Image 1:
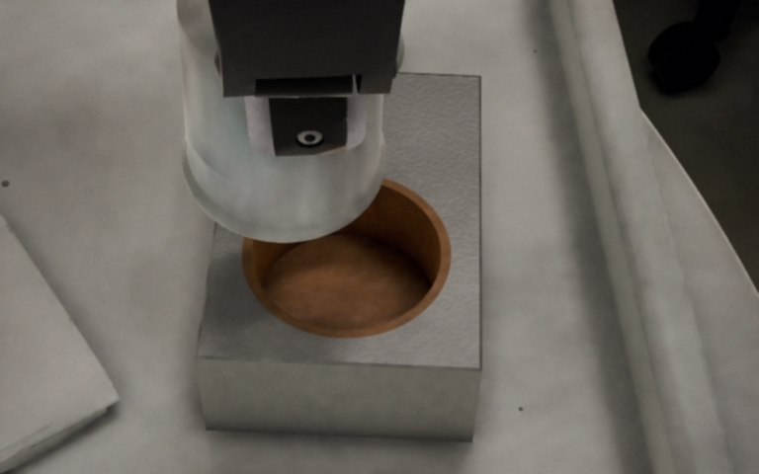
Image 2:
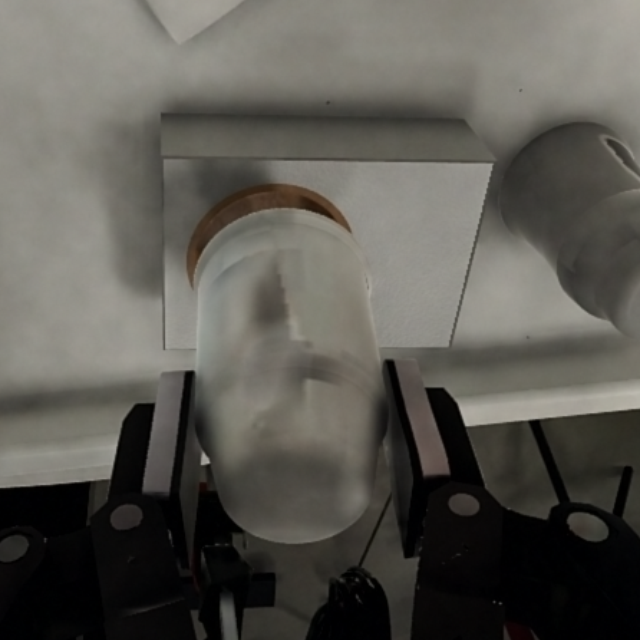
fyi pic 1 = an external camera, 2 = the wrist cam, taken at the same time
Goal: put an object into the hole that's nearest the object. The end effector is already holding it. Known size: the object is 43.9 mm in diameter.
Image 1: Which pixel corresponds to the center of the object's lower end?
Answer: x=284, y=160
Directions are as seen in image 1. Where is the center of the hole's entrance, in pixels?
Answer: x=346, y=251
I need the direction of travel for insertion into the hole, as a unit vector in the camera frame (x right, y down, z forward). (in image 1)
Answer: [-0.02, 0.62, 0.79]
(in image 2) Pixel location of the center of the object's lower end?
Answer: x=281, y=284
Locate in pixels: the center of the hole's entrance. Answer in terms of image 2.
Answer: x=271, y=261
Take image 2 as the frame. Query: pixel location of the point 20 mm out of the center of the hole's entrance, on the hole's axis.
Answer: x=279, y=299
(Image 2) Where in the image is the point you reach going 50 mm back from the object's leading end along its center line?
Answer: x=291, y=423
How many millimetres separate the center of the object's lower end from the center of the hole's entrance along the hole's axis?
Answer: 34 mm
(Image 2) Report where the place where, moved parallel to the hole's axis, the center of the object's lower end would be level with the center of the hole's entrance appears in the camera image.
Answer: x=267, y=220
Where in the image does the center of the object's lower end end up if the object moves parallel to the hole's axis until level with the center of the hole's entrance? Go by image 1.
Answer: x=289, y=255
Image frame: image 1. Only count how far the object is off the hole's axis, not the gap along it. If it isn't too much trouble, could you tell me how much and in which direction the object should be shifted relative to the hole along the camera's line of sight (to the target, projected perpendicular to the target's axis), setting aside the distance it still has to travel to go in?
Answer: 1 mm away from the camera
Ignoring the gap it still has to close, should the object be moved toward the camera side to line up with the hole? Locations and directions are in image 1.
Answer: No
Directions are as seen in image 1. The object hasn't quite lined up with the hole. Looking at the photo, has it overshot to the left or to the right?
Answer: It has overshot to the left.
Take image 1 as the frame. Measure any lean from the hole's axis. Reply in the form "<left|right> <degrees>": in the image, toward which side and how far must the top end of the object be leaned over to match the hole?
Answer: left 1.5
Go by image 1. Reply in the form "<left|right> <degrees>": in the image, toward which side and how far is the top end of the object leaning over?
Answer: right 1.5
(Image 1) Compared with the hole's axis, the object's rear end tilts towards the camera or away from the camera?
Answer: Towards
